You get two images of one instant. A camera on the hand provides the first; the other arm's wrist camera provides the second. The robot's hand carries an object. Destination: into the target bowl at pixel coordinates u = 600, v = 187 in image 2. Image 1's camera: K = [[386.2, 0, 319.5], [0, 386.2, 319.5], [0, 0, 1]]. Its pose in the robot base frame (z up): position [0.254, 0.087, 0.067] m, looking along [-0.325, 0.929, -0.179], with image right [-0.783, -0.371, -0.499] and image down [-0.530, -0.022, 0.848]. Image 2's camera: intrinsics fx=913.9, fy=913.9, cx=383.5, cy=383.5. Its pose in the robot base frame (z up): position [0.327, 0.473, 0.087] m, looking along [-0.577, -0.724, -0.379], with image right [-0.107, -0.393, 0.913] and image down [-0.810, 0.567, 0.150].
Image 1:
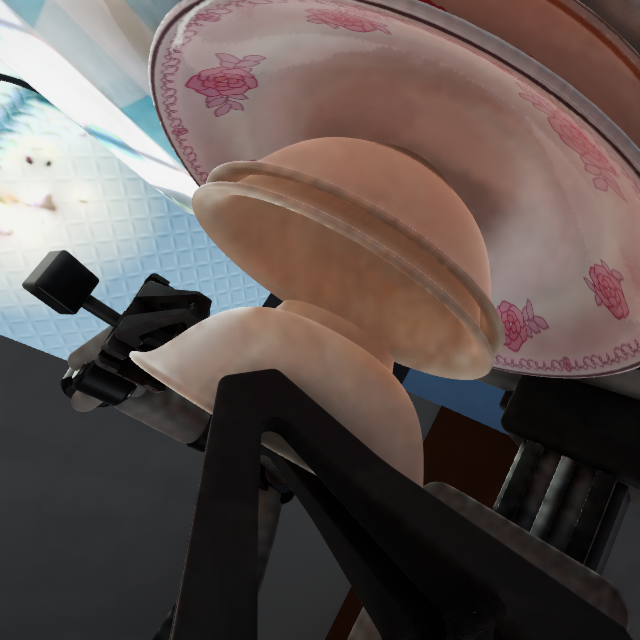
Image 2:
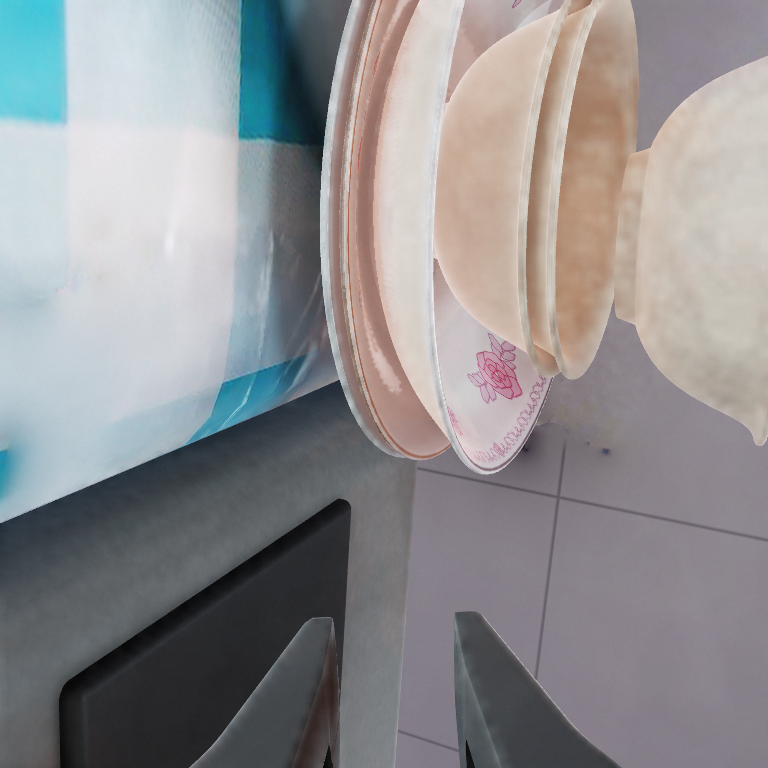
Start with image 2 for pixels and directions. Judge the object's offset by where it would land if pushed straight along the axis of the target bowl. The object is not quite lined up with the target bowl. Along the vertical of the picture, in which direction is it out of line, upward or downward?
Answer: Downward

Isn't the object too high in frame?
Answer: No
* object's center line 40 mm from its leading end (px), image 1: [284, 429]

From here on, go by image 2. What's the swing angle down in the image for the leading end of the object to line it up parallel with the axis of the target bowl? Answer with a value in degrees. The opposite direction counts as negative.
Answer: -3
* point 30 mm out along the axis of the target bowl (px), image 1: [289, 369]
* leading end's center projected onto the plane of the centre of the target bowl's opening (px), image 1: [347, 314]
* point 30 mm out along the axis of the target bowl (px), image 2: [705, 194]
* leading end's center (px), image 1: [336, 335]
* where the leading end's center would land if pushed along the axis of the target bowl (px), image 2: [594, 234]
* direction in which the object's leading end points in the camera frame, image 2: [-0.94, -0.09, 0.33]

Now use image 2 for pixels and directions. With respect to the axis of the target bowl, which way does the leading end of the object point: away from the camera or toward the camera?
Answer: toward
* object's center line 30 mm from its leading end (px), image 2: [732, 241]
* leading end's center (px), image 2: [624, 237]
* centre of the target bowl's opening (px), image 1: [331, 297]
